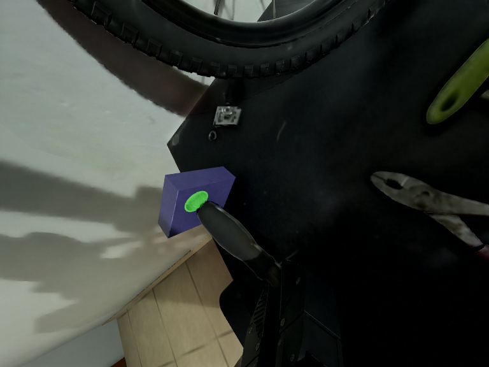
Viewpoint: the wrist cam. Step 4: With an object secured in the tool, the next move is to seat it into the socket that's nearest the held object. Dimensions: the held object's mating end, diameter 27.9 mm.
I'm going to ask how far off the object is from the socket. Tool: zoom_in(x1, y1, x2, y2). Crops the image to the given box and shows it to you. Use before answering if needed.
zoom_in(160, 180, 280, 300)
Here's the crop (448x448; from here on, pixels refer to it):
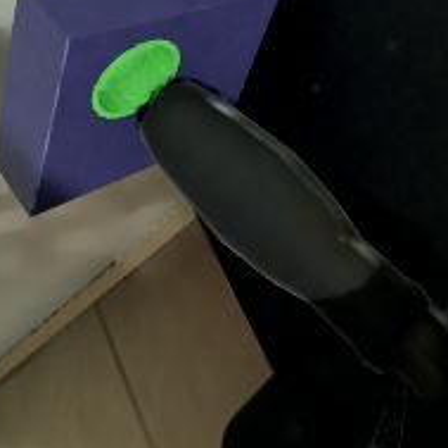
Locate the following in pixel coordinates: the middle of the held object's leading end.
(162, 103)
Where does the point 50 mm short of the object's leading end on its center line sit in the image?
(262, 204)
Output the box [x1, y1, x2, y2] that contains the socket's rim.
[98, 45, 174, 113]
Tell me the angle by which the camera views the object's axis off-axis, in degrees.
59.2°
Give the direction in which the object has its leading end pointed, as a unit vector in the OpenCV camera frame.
[-0.71, -0.55, 0.44]
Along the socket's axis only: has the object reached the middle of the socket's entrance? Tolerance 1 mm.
No
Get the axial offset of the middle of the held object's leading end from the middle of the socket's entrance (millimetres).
7 mm
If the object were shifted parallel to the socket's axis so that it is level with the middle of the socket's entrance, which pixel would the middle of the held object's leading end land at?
(151, 90)
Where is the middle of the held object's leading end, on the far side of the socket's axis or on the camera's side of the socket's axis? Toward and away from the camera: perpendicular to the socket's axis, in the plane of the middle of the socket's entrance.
Far side
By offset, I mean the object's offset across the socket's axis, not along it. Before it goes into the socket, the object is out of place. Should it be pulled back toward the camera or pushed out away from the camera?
Pulled back
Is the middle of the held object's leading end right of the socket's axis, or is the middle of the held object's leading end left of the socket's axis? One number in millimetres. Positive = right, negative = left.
1
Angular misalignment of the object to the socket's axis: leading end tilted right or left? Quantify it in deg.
Left, 2.8°
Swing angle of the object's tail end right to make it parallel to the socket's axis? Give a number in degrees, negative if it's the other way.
-2.8
